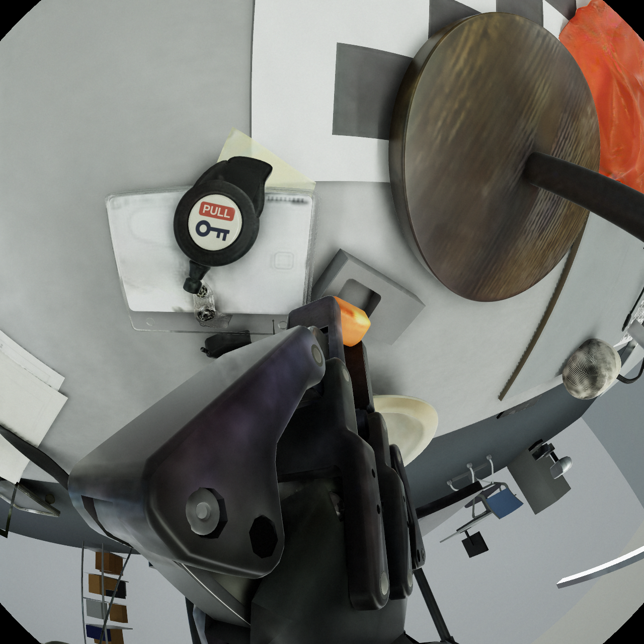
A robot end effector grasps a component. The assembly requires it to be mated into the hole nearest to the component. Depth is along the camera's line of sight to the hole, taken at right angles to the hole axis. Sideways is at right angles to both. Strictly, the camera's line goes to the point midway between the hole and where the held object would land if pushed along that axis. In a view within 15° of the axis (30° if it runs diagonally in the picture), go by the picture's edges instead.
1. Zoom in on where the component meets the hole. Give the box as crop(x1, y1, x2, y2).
crop(250, 220, 420, 390)
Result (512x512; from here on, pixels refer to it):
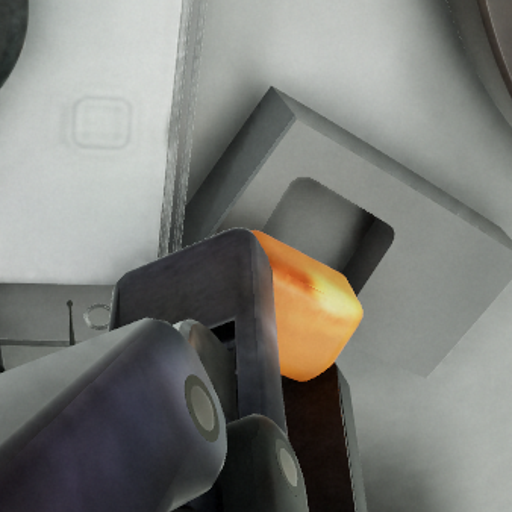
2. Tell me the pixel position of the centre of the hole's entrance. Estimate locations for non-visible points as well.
(323, 246)
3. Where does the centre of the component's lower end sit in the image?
(272, 285)
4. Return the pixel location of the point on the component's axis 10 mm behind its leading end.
(292, 324)
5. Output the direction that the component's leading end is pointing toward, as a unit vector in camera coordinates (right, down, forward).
[-0.25, -0.59, 0.77]
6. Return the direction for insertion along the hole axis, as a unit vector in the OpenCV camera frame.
[-0.25, -0.59, 0.77]
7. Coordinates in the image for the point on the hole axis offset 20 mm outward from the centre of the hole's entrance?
(371, 321)
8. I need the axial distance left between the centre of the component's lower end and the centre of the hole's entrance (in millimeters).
4.8 mm
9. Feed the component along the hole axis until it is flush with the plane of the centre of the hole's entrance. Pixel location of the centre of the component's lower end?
(263, 268)
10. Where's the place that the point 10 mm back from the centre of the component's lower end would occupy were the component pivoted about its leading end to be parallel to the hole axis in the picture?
(292, 324)
